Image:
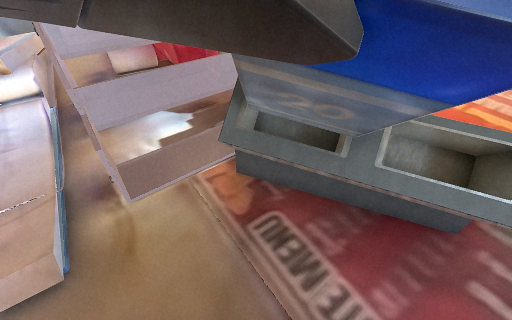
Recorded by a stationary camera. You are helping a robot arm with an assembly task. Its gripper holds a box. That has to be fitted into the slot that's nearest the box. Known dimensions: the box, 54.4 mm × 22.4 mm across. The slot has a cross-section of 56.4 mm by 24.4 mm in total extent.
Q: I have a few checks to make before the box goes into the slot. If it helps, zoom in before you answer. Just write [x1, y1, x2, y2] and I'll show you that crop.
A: [180, 0, 460, 280]
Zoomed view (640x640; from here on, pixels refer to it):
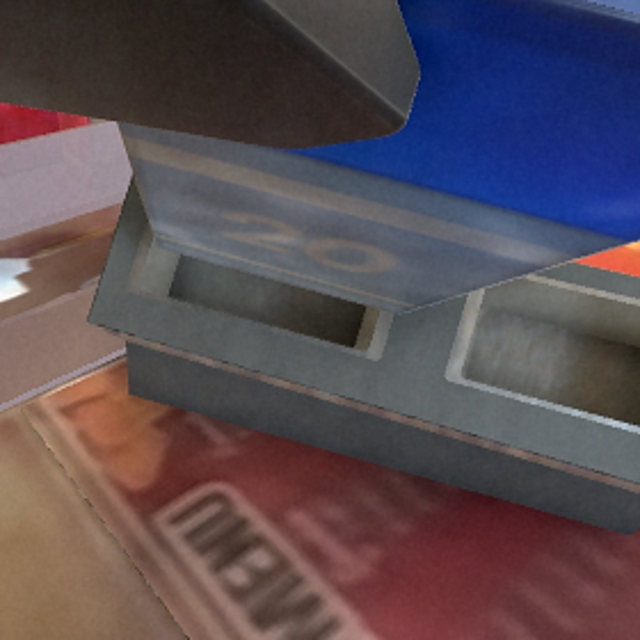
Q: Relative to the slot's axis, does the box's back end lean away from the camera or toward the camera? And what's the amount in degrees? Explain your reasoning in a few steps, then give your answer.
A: Leading end at (291, 230)
50 mm back along its center line: (365, 115)
If it were straight, that would be at (303, 94)
The difference has a component of 24.2 px toward the camera
At about 7.96 px/mm, that's 24.2 / 7.96 = 3.0 mm
Its back end leans asin(3.0 / 50) = 3° that way, so its leading end points away from the camera
Final answer: Toward, 3 deg
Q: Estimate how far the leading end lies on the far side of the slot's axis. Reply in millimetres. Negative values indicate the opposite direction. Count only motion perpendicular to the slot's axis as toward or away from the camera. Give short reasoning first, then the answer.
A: Leading end at (291, 230), slot at (262, 270)
Gap along the axis ≈ 12.0 mm
Pushed straight in, it lands at (290, 247)
Its miss has a component of 21.7 px away from the camera
Scale that way ≈ 4.15 px/mm
Offset = 21.7 / 4.15 = 5.2 mm
Final answer: 5.2
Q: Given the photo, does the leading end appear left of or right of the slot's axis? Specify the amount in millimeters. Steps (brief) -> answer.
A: Leading end at (291, 230), slot at (262, 270)
Gap along the axis ≈ 12.0 mm
Pushed straight in, it lands at (290, 247)
Its miss has a component of 27.9 px right
Scale that way ≈ 4.31 px/mm
Offset = 27.9 / 4.31 = 6.5 mm
Final answer: Right, 6.5 mm
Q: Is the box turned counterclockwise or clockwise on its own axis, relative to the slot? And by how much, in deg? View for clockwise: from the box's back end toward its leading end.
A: Counterclockwise, 1 deg
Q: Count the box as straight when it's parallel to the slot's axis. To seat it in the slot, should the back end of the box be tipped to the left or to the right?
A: left
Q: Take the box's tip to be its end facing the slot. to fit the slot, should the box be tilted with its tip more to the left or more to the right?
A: right
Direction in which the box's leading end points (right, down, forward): [0.05, 0.02, 1.00]
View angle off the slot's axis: 15 deg
